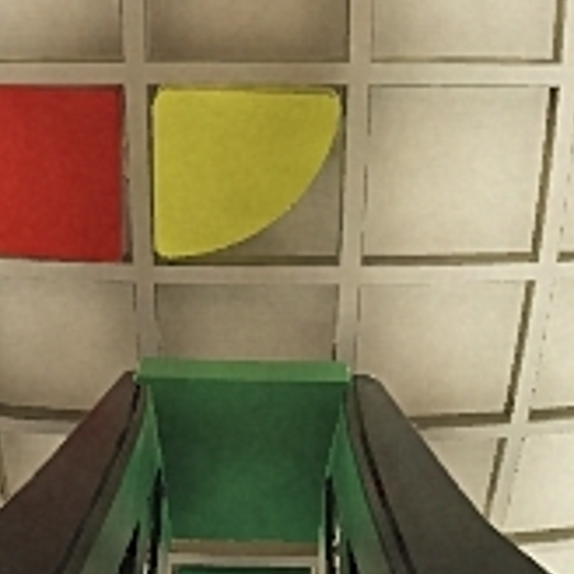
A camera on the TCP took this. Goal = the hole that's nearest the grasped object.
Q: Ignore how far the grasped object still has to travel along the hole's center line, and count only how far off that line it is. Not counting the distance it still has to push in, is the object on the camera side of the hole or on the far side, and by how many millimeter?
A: On the camera side, 2 mm.
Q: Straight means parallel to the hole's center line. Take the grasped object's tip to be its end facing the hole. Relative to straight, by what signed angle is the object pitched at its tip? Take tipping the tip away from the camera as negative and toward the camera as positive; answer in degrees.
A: -4°
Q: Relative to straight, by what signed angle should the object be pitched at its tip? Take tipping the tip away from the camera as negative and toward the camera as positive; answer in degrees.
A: +4°
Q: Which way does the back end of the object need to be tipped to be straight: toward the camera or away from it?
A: The back end needs to be tipped away from the camera.
